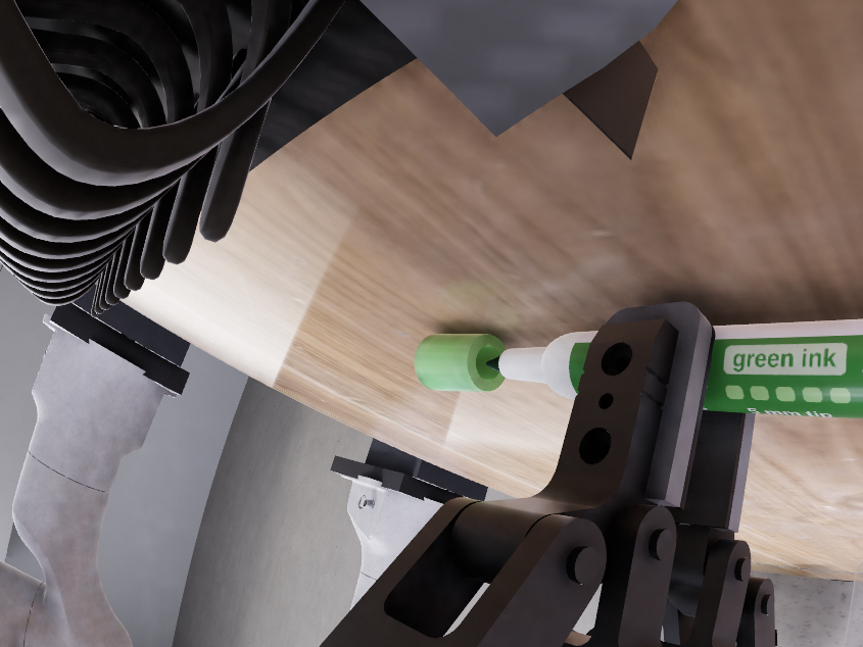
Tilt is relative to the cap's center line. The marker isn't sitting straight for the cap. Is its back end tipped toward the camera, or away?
Toward
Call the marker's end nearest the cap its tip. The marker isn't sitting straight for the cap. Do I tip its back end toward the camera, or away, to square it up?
Away
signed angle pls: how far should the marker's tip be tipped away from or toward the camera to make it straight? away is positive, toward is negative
-3.5°
